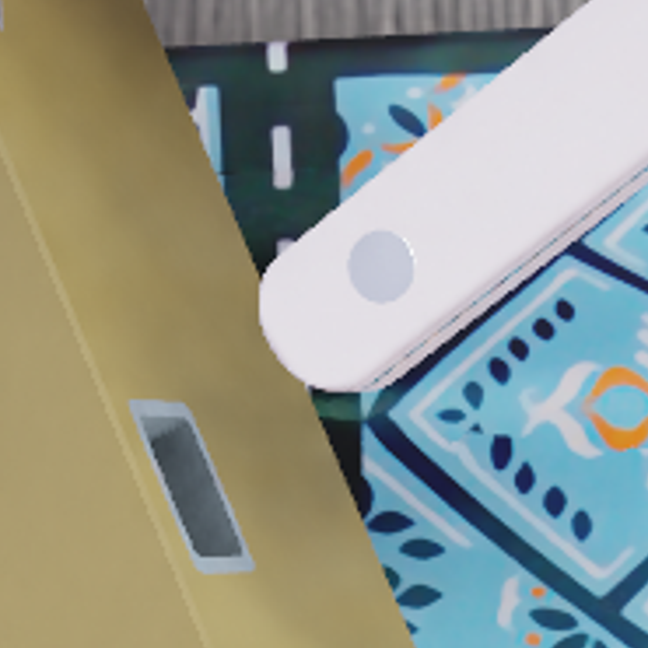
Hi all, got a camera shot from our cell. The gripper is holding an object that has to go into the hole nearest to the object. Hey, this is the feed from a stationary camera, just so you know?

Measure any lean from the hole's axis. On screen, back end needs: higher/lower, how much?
Lower, 9°
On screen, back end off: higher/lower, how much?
Higher, 9°
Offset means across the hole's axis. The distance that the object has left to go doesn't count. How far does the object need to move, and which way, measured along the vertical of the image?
5.3 mm toward the bottom
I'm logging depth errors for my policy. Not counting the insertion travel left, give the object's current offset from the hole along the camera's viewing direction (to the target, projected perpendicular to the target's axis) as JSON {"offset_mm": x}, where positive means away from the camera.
{"offset_mm": -2.0}
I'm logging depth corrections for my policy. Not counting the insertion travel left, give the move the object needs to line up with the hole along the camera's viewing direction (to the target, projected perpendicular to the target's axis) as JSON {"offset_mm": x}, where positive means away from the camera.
{"offset_mm": 2.0}
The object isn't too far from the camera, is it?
No, it isn't.
